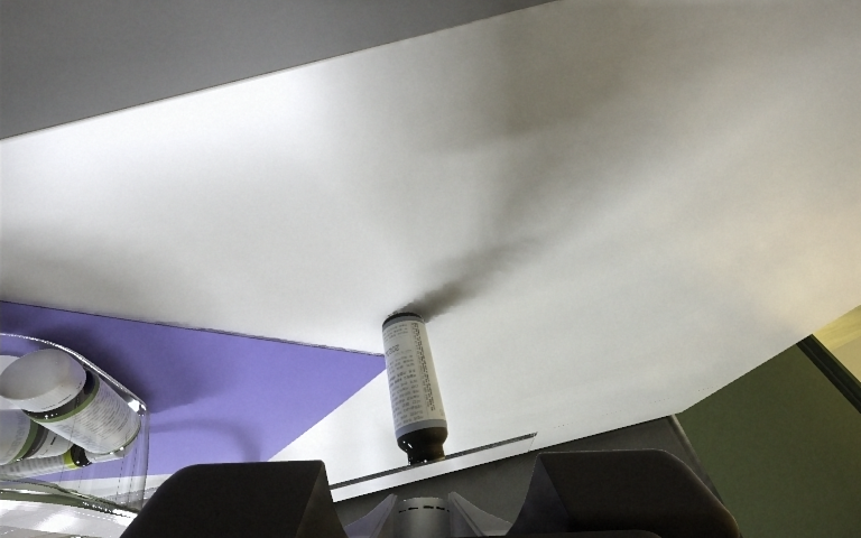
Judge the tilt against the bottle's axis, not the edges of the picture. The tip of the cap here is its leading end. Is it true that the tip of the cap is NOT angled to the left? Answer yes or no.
yes
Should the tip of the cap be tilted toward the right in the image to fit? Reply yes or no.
no
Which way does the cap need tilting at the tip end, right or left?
Left
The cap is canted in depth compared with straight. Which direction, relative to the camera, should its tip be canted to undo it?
Toward the camera
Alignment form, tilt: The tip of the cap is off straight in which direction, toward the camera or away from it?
The tip is off straight by 10° away from the camera.
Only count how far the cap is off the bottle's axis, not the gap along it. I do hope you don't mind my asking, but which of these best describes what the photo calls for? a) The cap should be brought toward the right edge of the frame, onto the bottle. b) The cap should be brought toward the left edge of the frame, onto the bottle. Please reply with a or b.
a
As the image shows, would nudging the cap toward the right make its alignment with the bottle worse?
No
